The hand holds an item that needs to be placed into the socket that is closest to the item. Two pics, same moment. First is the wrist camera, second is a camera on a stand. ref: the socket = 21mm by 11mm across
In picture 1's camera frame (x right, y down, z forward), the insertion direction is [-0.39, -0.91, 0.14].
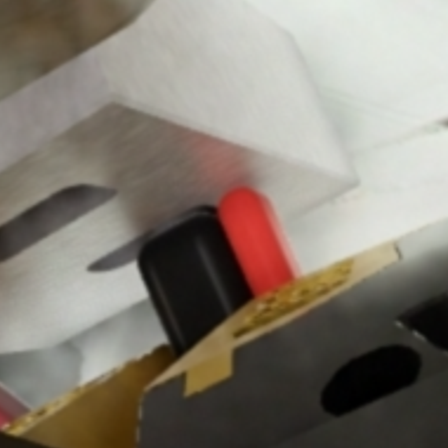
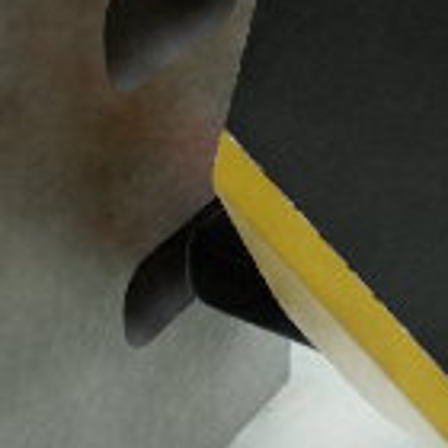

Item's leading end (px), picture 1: (196, 215)
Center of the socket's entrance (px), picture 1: (153, 240)
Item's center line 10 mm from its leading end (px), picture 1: (225, 281)
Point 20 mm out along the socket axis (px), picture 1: (208, 371)
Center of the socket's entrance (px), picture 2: (183, 269)
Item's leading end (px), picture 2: (225, 224)
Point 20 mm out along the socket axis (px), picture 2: (350, 340)
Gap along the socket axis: 0 mm
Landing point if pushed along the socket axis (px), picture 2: (224, 224)
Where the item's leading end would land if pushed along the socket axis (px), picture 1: (195, 214)
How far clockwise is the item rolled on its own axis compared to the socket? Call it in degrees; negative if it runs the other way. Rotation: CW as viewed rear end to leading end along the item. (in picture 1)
4
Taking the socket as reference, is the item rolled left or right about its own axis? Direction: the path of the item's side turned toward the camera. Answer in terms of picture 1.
Right
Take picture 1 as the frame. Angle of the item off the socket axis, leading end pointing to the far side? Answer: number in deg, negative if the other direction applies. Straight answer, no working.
1
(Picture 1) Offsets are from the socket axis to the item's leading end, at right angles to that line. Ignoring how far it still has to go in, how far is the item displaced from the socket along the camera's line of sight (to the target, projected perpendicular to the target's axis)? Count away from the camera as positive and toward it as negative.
-4 mm
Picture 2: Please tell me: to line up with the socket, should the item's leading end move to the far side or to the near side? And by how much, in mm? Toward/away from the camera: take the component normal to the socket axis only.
Near side, 5 mm
